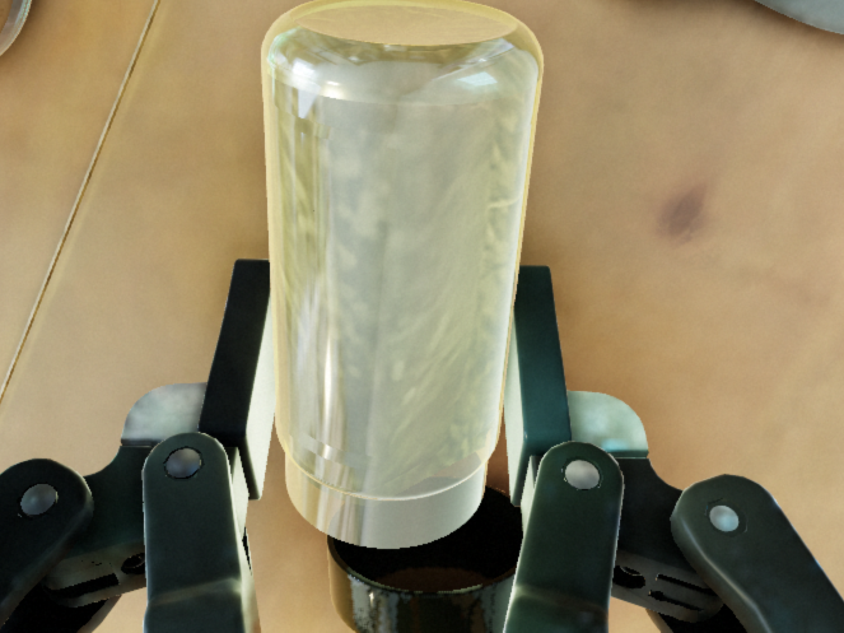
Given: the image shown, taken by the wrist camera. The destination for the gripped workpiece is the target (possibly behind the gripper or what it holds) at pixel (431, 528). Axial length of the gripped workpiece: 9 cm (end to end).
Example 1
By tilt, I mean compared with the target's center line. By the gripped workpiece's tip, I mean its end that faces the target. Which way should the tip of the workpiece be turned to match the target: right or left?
Right
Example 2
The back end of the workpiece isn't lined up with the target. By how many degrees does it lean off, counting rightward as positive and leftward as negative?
+4°
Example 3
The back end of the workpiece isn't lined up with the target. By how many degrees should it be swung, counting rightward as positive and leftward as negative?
-4°
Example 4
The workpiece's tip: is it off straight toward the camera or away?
Away, by 13°.
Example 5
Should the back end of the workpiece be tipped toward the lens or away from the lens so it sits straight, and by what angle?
Away from the lens, 13°
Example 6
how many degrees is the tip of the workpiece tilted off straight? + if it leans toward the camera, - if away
-13°
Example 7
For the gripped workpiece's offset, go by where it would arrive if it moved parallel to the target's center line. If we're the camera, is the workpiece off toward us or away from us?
toward us
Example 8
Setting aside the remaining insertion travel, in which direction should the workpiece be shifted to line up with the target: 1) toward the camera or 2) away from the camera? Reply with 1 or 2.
2
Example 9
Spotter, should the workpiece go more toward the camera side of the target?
No
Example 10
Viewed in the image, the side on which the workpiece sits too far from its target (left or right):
Left
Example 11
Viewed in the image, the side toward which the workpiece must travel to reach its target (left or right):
Right
